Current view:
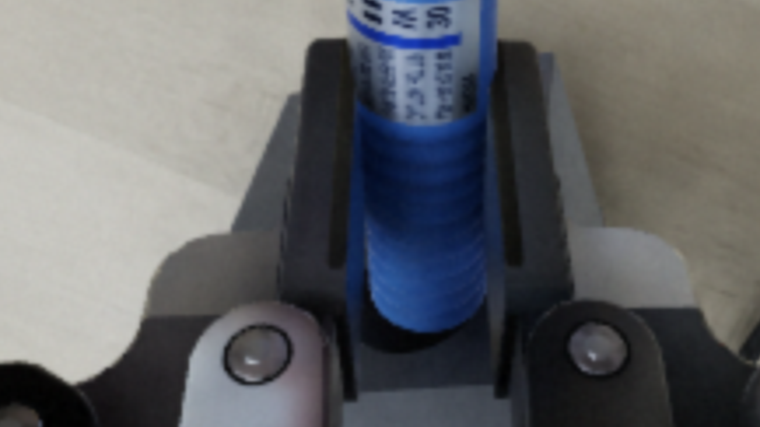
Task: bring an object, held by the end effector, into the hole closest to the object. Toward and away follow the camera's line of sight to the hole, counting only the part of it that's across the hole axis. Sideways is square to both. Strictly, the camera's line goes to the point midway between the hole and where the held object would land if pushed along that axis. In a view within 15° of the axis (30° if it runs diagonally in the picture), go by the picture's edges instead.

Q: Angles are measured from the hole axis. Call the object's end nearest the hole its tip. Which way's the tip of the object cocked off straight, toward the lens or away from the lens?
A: Away
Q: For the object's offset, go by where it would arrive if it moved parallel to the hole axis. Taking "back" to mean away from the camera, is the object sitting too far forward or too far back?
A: too far forward
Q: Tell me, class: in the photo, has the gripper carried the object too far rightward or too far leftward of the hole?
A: It has carried it too far rightward.
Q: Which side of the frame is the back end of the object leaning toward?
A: Right
